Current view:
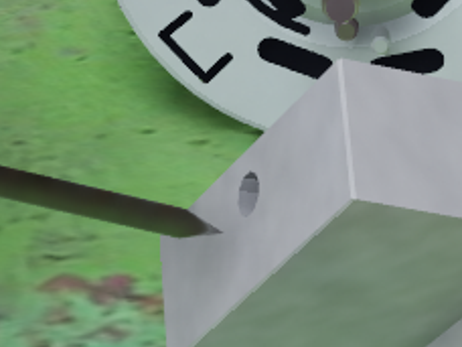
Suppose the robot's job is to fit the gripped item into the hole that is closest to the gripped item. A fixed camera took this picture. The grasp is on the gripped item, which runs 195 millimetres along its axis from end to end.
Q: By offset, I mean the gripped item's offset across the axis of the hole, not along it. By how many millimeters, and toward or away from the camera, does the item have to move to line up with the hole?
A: 2.1 mm away from the camera.
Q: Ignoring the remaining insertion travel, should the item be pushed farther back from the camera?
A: Yes.
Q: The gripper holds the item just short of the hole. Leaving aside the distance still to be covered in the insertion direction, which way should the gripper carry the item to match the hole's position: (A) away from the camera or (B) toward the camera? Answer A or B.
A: A
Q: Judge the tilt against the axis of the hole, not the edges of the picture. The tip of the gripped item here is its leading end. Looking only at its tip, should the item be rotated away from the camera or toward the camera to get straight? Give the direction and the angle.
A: Toward the camera, 6°
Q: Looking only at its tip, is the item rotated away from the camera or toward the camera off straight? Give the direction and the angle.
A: Away from the camera, 6°
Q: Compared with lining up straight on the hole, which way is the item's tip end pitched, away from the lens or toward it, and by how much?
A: Away from the lens, 6°
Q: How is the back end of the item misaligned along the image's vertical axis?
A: Tilted up
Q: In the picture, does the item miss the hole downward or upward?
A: It misses downward in the picture.
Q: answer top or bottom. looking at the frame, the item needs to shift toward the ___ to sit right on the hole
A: top
